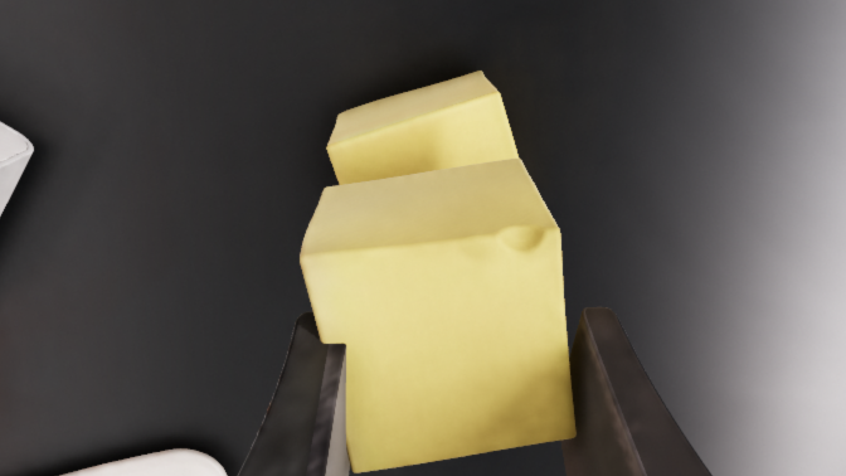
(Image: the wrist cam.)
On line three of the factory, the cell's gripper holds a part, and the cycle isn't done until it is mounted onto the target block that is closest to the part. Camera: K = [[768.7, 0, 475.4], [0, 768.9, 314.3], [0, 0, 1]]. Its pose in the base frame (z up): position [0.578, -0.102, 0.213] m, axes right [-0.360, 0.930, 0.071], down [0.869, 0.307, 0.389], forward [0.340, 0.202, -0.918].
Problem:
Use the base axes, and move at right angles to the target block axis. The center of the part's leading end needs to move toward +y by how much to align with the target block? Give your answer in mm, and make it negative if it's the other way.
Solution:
-1.7

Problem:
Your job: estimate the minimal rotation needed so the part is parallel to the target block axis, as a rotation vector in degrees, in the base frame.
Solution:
[2, -2, 0]

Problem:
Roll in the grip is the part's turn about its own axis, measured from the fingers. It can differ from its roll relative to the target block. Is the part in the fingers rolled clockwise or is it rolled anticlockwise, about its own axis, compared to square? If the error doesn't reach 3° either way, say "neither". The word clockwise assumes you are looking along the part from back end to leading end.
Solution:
anticlockwise

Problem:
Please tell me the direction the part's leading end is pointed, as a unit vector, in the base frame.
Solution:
[-0.04, -0.03, -1.00]

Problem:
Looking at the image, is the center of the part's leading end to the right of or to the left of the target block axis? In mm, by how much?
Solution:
1.1 mm left

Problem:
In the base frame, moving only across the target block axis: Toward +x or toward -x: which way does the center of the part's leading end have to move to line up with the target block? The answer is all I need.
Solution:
-x

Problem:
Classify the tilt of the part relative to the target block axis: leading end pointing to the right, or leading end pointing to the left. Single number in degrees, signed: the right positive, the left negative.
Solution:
0

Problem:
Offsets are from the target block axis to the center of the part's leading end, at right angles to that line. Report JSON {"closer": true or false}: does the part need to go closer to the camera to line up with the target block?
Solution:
{"closer": true}

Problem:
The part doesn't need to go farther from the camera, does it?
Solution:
No, it doesn't.

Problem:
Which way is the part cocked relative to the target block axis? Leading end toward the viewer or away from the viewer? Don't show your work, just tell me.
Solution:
toward

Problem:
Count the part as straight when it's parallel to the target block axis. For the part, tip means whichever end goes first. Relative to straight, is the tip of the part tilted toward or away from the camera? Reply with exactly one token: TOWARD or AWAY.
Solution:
TOWARD

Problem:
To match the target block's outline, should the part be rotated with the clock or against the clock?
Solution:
against

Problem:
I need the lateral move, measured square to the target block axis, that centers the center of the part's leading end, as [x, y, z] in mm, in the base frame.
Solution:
[-6.3, -1.7, 0.0]

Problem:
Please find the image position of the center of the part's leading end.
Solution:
(439,265)

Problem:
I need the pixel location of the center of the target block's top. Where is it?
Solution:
(439,205)

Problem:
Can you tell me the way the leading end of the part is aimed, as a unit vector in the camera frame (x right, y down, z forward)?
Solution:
[-0.08, -0.43, 0.90]

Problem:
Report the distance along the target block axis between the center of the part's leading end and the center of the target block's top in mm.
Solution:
Unclear when looking along the axis: roughly 5 to 21 mm. A side view would settle it.

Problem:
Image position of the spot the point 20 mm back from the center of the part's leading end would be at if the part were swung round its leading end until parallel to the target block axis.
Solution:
(442,308)

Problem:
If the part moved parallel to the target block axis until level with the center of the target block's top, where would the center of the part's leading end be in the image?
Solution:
(436,237)
